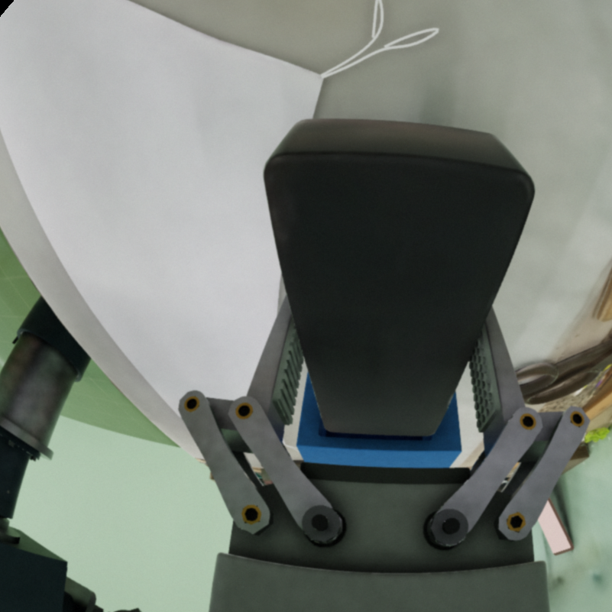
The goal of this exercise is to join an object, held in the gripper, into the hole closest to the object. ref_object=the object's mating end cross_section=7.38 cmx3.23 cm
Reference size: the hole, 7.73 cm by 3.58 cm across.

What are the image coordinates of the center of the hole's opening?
(376, 415)
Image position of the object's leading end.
(380, 414)
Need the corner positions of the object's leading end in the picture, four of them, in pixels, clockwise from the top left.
(334, 391), (428, 395), (429, 436), (329, 432)
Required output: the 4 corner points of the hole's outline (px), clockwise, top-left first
(323, 390), (429, 394), (432, 440), (318, 436)
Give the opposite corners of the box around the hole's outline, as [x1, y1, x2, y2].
[318, 390, 432, 440]
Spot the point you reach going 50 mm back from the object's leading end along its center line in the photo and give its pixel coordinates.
(383, 378)
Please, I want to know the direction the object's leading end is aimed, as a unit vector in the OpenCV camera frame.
[-0.04, 0.62, 0.78]
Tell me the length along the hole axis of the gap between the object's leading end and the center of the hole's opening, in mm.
2.6 mm
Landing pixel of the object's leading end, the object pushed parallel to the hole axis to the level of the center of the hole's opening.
(380, 415)
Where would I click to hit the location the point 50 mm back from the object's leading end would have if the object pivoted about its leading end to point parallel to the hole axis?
(384, 376)
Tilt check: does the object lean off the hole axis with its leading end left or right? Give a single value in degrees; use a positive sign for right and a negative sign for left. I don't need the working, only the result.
0
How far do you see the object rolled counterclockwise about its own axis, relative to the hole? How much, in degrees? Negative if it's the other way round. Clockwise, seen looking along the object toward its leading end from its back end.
-1
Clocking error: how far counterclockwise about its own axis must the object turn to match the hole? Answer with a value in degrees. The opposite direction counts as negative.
1
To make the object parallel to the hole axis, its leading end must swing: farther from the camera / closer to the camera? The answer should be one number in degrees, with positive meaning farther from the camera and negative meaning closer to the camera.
-2
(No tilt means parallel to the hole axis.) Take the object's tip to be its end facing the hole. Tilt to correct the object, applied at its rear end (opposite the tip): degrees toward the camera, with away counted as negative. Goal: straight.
-2°
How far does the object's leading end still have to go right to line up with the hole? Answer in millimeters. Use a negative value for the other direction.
-2.9
